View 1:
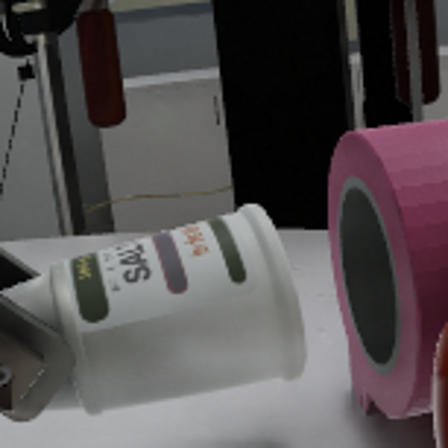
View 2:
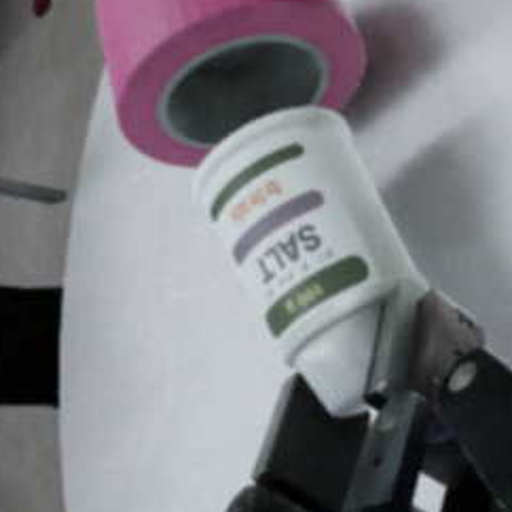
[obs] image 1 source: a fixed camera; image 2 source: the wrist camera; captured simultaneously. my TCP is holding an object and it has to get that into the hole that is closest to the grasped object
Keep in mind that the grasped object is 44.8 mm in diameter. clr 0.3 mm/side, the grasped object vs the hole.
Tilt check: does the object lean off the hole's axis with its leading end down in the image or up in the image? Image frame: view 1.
Up

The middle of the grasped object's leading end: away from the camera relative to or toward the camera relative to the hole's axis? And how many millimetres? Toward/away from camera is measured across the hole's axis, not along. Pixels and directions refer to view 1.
Toward, 1 mm

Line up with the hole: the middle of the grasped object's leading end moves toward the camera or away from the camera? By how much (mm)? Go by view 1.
Away, 1 mm

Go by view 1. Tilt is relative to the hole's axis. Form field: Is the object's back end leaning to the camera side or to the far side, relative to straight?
The back end leans 2° to the camera side.

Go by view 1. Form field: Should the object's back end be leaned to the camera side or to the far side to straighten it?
The back end should be leaned 2° to the far side.

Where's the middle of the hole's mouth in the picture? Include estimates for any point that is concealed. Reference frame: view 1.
x=365, y=276

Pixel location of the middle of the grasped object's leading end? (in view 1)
x=277, y=290

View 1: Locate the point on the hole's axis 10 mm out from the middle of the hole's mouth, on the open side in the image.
x=327, y=282

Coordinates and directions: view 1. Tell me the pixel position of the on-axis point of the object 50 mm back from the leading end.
x=77, y=341

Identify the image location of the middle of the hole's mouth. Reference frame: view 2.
x=245, y=96

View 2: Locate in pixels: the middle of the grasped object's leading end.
x=270, y=160

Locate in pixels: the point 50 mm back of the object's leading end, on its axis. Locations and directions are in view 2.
x=357, y=324

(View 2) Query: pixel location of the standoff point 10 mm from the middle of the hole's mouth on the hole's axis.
x=255, y=124

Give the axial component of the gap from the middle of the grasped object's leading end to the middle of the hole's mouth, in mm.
23 mm

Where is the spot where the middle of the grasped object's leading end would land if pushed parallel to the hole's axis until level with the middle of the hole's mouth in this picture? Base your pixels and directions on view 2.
x=246, y=95

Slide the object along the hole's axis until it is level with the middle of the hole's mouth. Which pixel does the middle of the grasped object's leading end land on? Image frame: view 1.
x=366, y=276
